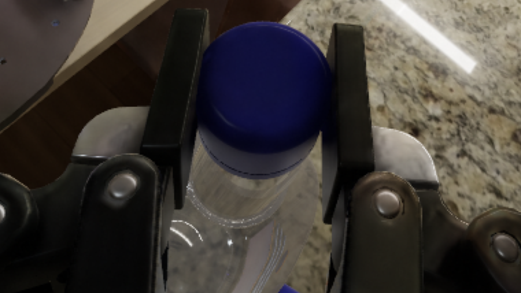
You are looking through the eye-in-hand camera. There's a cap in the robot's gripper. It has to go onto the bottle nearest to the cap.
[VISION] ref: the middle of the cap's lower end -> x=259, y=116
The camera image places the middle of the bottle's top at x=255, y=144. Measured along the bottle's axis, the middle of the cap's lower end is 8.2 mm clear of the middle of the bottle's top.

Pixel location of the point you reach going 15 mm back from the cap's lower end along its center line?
x=263, y=90
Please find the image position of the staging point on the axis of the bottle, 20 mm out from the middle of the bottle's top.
x=276, y=115
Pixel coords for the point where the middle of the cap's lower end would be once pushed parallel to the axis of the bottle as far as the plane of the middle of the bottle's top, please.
x=252, y=127
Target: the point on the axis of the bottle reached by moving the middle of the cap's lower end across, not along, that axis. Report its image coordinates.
x=263, y=133
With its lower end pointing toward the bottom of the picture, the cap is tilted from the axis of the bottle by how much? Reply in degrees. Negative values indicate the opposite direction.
0
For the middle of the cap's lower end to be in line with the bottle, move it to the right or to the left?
right
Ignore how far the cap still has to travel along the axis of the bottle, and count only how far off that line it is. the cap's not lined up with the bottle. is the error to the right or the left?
to the left
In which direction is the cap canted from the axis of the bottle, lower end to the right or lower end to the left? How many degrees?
right, 10 degrees
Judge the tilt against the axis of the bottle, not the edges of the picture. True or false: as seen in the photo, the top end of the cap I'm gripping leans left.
True
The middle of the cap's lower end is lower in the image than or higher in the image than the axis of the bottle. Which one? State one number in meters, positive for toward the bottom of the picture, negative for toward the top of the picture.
-0.004
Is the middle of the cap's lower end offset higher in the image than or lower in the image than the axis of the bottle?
higher
